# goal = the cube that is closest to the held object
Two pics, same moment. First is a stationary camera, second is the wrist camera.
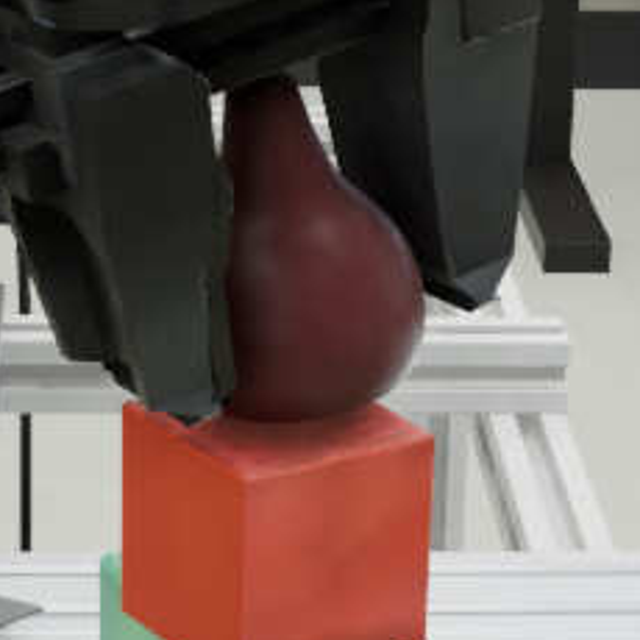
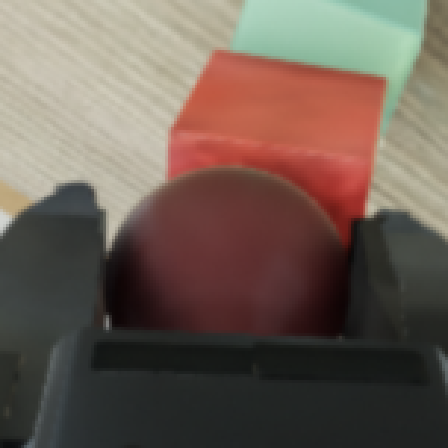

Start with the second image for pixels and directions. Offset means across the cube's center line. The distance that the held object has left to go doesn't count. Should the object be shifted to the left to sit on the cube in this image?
No

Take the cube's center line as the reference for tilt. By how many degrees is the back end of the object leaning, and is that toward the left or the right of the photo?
10°, toward the right.

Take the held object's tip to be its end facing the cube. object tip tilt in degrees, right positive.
-10
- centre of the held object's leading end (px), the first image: (303, 373)
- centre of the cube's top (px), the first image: (278, 417)
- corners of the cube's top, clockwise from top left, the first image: (119, 400), (315, 363), (442, 434), (238, 476)
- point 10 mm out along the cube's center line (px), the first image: (280, 343)
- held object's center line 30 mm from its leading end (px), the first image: (270, 154)
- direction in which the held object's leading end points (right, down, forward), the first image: [0.13, 0.88, 0.46]
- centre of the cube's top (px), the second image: (261, 234)
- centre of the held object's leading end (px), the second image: (229, 250)
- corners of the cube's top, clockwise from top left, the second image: (167, 124), (379, 164), (346, 332), (156, 296)
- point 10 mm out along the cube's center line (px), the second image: (249, 273)
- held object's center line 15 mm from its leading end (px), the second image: (227, 316)
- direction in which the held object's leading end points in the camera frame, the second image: [-0.07, -0.59, 0.80]
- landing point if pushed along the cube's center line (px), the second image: (236, 230)
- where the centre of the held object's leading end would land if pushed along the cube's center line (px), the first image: (302, 412)
